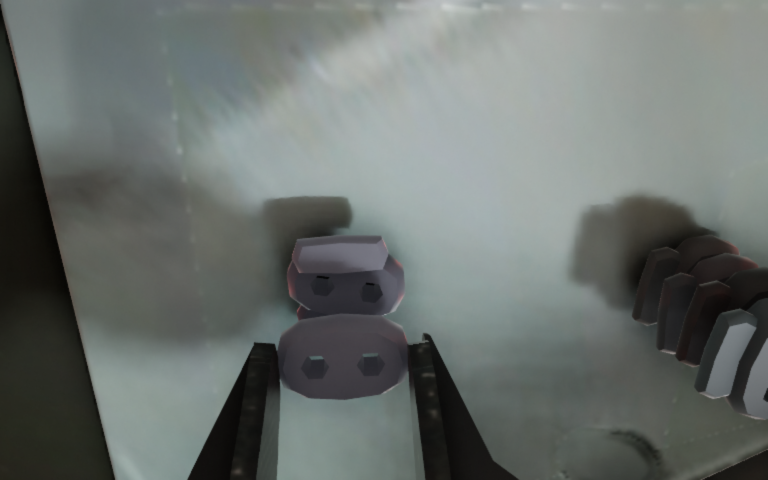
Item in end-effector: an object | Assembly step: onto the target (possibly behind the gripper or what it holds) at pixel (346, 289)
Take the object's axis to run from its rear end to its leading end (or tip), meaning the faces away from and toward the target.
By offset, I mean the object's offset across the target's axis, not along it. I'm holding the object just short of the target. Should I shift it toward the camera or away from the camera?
I should shift it toward the camera.
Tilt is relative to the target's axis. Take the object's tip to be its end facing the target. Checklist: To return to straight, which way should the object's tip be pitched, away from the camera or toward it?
The tip should be pitched 8° toward the camera.
